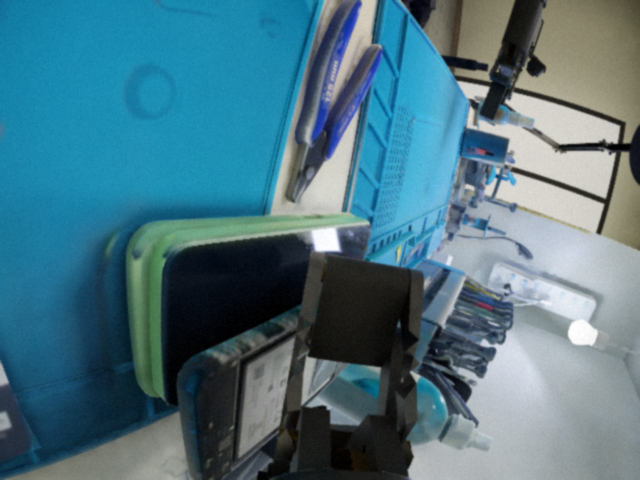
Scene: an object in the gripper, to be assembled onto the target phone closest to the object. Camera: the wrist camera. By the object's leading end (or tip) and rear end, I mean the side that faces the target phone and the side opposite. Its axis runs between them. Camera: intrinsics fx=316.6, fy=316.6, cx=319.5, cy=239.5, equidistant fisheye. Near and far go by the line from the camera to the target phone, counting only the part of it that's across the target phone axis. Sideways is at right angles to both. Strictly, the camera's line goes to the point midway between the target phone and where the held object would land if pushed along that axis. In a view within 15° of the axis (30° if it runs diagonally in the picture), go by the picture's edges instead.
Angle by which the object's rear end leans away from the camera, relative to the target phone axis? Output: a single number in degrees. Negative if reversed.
1
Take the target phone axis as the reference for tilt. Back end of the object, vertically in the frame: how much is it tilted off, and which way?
2°, up
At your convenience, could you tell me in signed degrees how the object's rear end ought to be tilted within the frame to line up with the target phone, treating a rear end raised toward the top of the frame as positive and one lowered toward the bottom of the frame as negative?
-2°
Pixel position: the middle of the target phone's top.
(297, 295)
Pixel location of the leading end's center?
(304, 353)
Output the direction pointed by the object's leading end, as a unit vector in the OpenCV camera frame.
[-0.84, -0.28, 0.45]
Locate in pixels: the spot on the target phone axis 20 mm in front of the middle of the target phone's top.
(328, 311)
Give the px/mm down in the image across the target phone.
1.8
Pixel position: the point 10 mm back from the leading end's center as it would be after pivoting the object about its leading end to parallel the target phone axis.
(319, 362)
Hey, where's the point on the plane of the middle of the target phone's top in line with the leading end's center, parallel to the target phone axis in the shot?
(284, 341)
